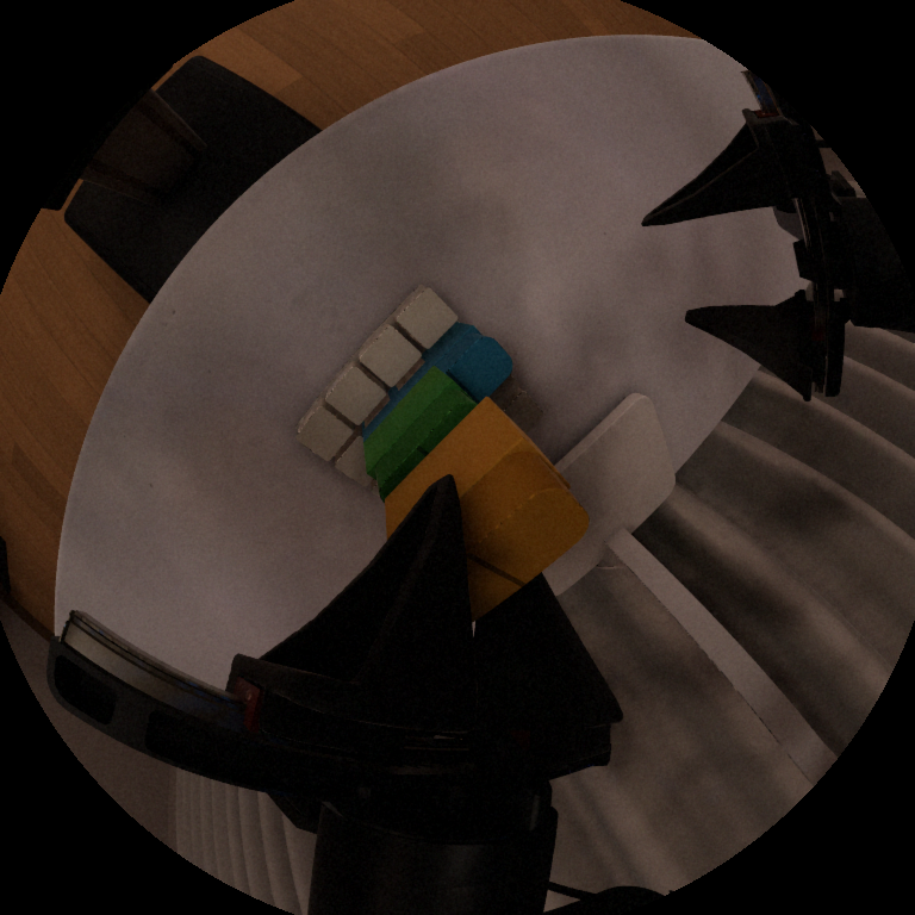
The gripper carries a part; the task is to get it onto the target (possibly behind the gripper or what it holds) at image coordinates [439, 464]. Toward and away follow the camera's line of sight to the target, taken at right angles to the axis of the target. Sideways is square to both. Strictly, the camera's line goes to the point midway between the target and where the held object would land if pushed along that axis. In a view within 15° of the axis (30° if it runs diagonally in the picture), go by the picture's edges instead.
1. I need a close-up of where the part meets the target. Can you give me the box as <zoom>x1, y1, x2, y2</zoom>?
<zoom>300, 350, 600, 650</zoom>
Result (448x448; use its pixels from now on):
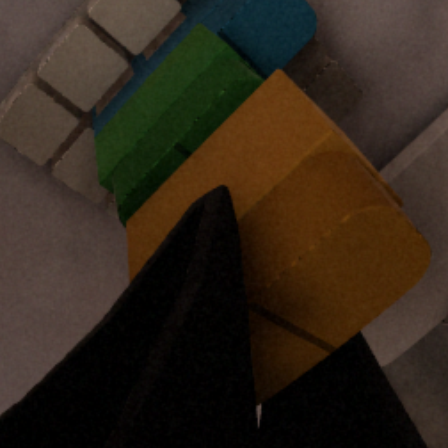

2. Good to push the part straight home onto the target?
No. Swing the part's tail end 6° right, pivoting on its leading end. Move the part 5.4 mm left and 2.7 mm towards the camera. Then guide it straight on.
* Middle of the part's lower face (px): (234, 178)
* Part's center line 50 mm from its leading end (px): (284, 303)
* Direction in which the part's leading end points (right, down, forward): [-0.20, -0.48, 0.85]
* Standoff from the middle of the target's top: 6.8 mm
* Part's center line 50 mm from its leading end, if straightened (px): (306, 292)
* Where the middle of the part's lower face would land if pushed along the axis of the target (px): (227, 167)
